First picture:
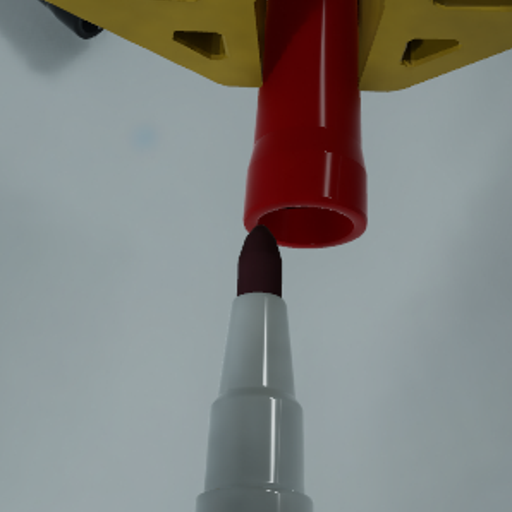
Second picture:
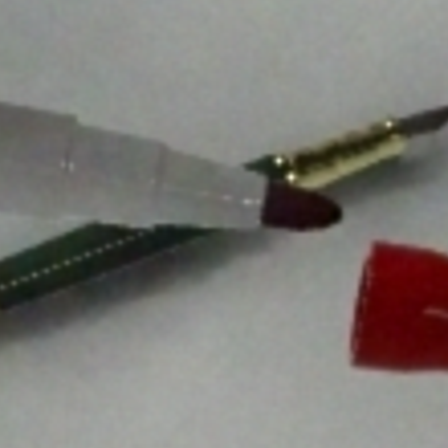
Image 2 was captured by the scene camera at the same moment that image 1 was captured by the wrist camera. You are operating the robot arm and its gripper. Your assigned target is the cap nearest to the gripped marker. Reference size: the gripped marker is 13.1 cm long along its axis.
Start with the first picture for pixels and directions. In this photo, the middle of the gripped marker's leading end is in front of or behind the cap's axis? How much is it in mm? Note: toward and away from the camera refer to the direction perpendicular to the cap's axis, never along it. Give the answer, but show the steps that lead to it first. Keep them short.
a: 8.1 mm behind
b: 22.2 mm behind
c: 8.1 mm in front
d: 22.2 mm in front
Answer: The first picture: leading end at [260, 226], cap at [305, 227]
The second picture: leading end at [342, 216], cap at [359, 304]
Let g be the gap along the axis, d the offset away from the first picture's camera, and s the offset to the right in the first picture
s ≈ -4.7 mm
In the first picture it looks 0.1 mm out along the axis: 0.92 g + 0.38 d + 0.01 s = 0.1
In the second picture it looks -8.8 mm across the axis (down is positive): 0.63 d + 0.78 s = -8.8
Solving: g = 3.5 mm, d = -8.1 mm
Final answer: c

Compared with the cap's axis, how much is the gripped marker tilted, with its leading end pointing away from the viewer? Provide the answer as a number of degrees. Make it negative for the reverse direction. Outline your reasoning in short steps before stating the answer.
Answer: If it were straight, the gripped marker would be seen about 68° from end-on
It's seen about 62° from end-on
Its rear end leans 68 - 62 = 6° toward the viewer, so its leading end points away from the viewer
Final answer: 6
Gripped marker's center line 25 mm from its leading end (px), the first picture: [255, 459]
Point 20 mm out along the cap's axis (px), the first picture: [298, 401]
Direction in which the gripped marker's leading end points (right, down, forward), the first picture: [0.02, -0.96, 0.28]
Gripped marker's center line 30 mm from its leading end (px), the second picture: [62, 169]
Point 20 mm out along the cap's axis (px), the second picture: [177, 281]
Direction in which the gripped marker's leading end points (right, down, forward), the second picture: [0.98, 0.19, -0.07]
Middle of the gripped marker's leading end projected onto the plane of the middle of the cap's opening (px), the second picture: [376, 220]
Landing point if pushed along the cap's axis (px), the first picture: [262, 195]
